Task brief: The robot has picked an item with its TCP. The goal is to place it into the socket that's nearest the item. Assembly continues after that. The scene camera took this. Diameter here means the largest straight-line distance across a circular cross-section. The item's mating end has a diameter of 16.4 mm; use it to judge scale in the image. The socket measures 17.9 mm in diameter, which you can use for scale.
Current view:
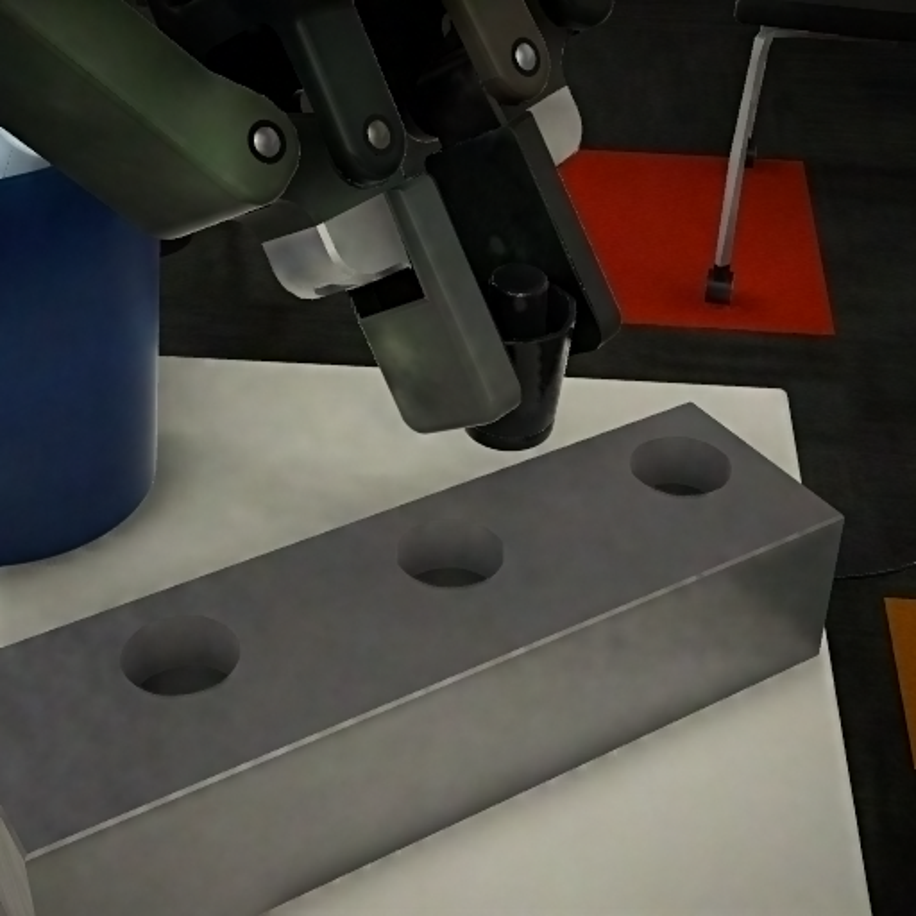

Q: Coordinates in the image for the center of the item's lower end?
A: (507, 423)

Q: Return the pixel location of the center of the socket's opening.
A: (450, 552)

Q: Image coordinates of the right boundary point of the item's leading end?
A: (554, 425)

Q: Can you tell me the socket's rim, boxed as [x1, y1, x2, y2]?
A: [395, 519, 504, 587]

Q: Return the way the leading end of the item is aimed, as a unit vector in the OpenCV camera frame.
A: [-0.04, 0.76, 0.64]

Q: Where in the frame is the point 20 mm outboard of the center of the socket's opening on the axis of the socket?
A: (451, 451)

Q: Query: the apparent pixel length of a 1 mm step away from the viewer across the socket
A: 3.8

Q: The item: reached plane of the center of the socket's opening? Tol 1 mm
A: No

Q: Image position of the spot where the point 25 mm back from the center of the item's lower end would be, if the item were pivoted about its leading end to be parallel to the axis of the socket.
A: (512, 286)

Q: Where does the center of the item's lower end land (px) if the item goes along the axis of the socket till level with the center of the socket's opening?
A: (503, 518)

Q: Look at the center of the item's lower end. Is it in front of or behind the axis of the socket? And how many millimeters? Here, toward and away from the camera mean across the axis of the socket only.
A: Behind, 9.6 mm

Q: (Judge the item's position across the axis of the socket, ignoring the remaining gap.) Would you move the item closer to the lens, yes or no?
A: Yes

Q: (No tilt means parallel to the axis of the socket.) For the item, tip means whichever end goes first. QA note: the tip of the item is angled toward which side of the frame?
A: Left

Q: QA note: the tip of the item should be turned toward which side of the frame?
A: Right

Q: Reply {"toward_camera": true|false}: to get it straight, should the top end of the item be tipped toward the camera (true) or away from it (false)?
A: {"toward_camera": false}

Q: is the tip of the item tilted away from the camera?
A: yes
